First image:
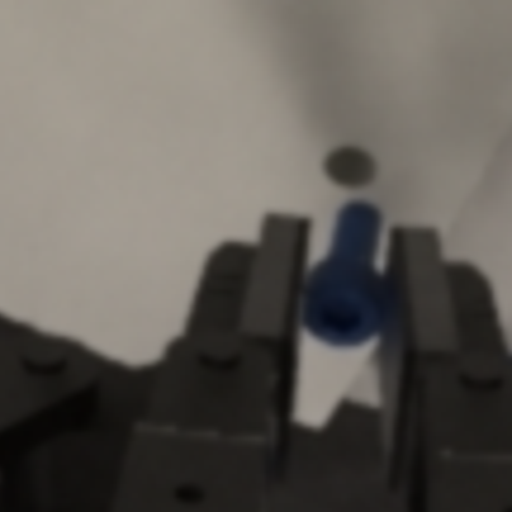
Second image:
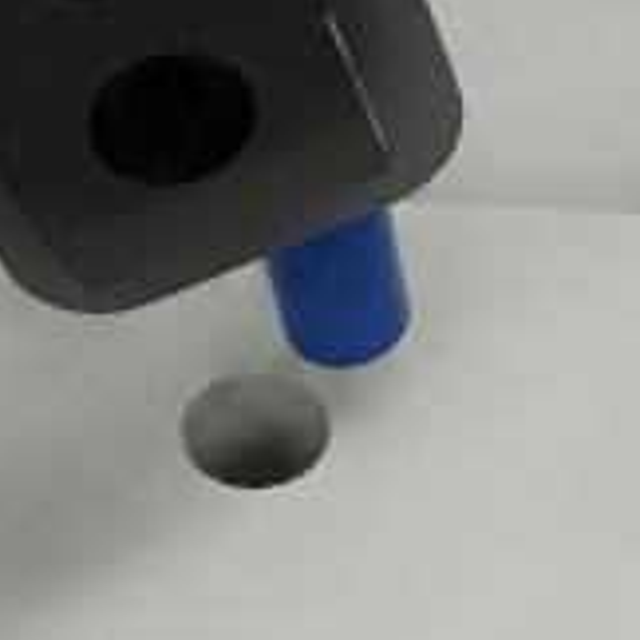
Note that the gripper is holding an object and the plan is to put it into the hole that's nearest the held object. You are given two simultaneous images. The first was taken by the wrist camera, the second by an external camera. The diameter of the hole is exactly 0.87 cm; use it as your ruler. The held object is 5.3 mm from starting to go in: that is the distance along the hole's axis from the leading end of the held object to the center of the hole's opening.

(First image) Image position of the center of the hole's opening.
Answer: [350, 168]
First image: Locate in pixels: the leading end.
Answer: [360, 218]
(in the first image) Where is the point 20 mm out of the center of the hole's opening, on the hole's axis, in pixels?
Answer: [336, 253]
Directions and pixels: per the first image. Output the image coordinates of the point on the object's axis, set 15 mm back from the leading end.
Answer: [349, 270]
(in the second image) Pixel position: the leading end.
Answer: [348, 321]
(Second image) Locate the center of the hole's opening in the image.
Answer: [255, 426]
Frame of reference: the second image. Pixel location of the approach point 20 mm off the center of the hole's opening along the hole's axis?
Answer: [249, 188]
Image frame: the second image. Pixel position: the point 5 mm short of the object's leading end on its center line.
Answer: [335, 268]
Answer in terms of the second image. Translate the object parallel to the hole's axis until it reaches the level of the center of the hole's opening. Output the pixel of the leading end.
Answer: [346, 377]
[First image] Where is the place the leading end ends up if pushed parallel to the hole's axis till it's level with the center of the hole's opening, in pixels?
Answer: [363, 197]
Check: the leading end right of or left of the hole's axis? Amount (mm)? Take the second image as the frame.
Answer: 5.6 mm right
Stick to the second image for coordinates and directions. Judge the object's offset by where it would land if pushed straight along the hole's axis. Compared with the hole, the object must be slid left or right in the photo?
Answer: Left
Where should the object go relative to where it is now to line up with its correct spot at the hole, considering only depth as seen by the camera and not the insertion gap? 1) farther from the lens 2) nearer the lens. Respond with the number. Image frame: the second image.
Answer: 2
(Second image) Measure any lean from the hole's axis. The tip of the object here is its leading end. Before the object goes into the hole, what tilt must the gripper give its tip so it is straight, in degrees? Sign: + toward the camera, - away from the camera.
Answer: +4°
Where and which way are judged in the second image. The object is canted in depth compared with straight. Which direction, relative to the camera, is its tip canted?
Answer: Away from the camera
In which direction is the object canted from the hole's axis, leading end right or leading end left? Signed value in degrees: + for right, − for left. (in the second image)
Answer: 10
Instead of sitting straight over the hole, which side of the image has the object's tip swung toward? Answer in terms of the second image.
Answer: Right
